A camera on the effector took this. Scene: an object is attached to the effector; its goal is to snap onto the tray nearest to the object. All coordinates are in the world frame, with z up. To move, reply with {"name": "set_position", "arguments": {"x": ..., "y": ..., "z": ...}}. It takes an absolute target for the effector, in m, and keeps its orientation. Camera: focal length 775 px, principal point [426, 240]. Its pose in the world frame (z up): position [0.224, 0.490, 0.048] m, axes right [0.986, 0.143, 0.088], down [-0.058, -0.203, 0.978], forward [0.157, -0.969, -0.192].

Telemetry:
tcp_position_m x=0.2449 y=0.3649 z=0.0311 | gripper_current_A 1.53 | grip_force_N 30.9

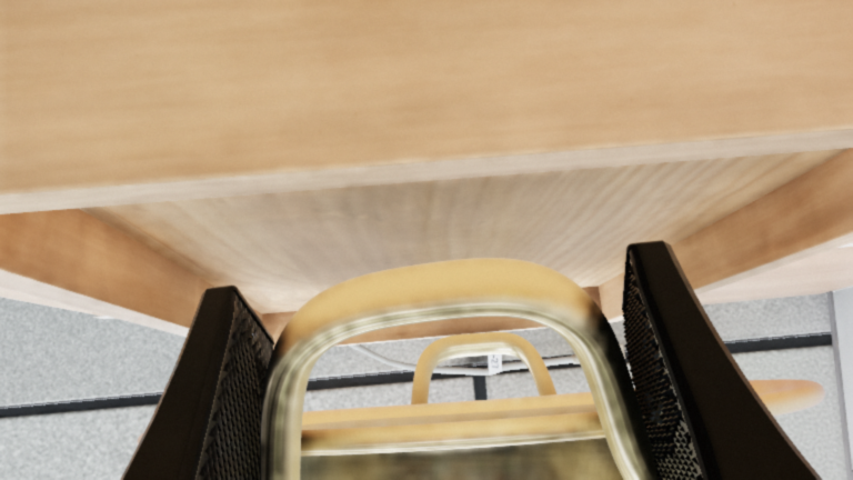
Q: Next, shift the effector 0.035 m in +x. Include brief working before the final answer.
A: Now at x=0.2449 y=0.3649 z=0.0311
Move by x=0.0350 y=0.0000 z=0.0000
x: 0.2449 + 0.0350 = 0.2799
y: 0.3649 + 0.0000 = 0.3649
z: 0.0311 + 0.0000 = 0.0311
So: {"name": "set_position", "arguments": {"x": 0.2799, "y": 0.3649, "z": 0.0311}}
